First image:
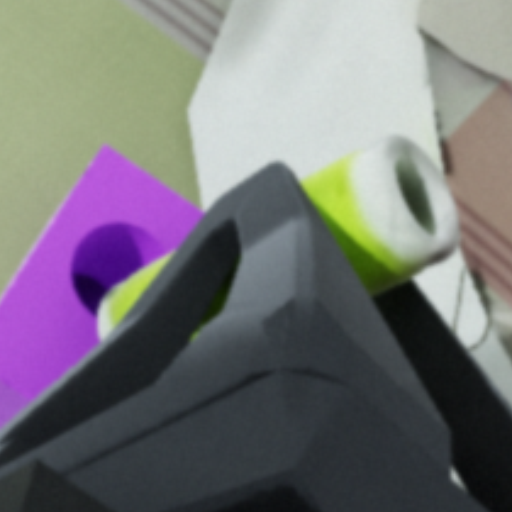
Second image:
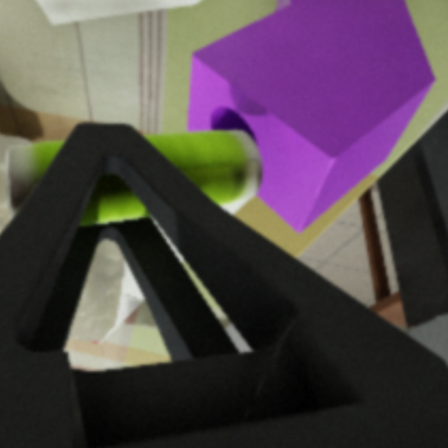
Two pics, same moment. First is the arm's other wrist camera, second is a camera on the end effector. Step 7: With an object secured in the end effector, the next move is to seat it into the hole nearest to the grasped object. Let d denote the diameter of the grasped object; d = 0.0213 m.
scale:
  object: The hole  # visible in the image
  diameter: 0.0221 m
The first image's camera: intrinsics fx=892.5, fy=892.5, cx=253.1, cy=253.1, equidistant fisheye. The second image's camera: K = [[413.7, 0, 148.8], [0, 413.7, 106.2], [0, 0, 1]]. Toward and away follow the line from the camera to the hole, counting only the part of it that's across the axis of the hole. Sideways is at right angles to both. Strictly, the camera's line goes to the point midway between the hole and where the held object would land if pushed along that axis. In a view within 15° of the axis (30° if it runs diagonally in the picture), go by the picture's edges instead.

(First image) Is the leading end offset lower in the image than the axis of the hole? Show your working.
Leading end at (137, 335), hole at (123, 274)
Gap along the axis ≈ 10.6 mm
Pushed straight in, it lands at (120, 346)
Its miss has a component of 72.6 px down in the image
Scale that way ≈ 4.78 px/mm
Offset = 72.6 / 4.78 = 15.2 mm
Final answer: Yes
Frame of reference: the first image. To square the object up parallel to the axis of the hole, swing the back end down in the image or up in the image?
Down
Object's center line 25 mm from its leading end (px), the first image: (231, 289)
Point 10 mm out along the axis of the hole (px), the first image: (138, 260)
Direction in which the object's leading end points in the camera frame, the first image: [-0.73, 0.37, 0.58]
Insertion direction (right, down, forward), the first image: [-0.43, 0.29, 0.86]
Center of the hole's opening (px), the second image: (233, 136)
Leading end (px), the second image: (242, 164)
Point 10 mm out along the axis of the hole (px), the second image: (211, 150)
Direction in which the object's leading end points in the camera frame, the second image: [0.93, -0.04, 0.37]
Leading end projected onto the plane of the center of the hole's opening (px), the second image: (267, 147)
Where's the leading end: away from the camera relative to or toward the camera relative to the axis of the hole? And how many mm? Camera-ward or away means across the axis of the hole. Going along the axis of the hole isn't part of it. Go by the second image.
12.3 mm toward
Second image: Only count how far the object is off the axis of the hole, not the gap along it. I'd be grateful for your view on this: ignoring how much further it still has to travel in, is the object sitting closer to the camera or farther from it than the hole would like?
closer
